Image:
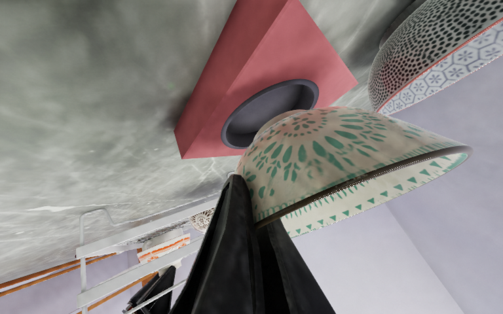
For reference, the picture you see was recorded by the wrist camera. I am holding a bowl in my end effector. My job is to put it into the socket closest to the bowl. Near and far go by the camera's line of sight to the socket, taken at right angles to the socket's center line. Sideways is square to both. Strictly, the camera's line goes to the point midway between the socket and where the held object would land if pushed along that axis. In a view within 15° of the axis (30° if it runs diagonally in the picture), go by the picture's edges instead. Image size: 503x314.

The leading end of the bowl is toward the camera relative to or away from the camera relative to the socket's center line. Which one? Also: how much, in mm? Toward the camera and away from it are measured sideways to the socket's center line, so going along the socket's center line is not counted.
Toward, 7.3 mm
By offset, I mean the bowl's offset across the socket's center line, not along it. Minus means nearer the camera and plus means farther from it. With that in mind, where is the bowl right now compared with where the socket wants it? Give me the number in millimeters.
-7.3 mm
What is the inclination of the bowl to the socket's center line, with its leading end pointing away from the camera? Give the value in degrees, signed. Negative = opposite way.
16
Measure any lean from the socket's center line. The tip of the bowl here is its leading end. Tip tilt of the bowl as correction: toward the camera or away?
As correction, the tip should be tilted 16° toward the camera.
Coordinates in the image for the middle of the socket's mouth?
(270, 122)
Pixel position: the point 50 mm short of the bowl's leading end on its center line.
(318, 197)
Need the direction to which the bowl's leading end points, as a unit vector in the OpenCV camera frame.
[-0.28, -0.79, 0.55]
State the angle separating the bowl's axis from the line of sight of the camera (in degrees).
55 degrees
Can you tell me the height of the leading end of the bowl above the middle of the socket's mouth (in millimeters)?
20.9 mm
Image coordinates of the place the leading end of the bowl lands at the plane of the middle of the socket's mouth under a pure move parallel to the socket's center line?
(273, 116)
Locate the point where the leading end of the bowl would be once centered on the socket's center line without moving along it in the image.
(280, 143)
